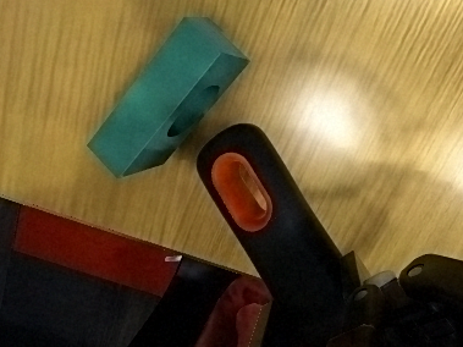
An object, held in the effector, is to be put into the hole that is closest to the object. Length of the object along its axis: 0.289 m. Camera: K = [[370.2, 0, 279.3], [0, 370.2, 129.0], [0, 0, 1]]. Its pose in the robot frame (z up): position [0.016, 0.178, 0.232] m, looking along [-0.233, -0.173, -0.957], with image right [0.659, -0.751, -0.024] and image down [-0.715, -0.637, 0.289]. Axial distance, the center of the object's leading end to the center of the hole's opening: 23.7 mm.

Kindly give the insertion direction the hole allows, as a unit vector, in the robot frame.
[0.00, 0.95, -0.30]
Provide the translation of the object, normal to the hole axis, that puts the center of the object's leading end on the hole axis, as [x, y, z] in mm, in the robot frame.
[-7.9, -5.4, -17.1]
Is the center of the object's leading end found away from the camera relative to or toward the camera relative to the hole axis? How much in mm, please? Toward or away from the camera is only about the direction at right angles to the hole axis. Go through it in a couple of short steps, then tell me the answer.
Leading end at [219, 135], hole at [193, 111]
Gap along the axis ≈ 23.7 mm
Pushed straight in, it lands at [185, 101]
Its miss has a component of 12.8 px toward the camera
Scale that way ≈ 0.65 px/mm
Offset = 12.8 / 0.65 = 19.7 mm
Final answer: toward, 19.7 mm
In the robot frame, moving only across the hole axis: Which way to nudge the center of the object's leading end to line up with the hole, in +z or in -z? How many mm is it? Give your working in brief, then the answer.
Move right ≈ -0.9 mm, along [0.93, -0.11, -0.34]
Move away from the camera ≈ 19.6 mm, along [-0.36, -0.28, -0.89]
z: -0.9 × -0.34 + 19.6 × -0.89 = -17.1 mm
Final answer: -z, 17.1 mm
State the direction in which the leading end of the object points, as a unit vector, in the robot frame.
[0.19, 0.91, -0.36]
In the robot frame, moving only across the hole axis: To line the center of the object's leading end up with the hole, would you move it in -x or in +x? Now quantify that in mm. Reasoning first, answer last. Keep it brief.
Move right ≈ -0.9 mm, along [0.93, -0.11, -0.34]
Move away from the camera ≈ 19.6 mm, along [-0.36, -0.28, -0.89]
x: -0.9 × 0.93 + 19.6 × -0.36 = -7.9 mm
Final answer: -x, 7.9 mm
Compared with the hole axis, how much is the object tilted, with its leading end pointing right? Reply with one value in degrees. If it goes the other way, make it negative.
11
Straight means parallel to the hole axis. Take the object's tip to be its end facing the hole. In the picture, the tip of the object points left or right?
right
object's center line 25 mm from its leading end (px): [247, 178]
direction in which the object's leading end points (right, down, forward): [-0.56, -0.82, 0.14]
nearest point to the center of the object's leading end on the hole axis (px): [223, 142]
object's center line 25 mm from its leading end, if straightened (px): [255, 172]
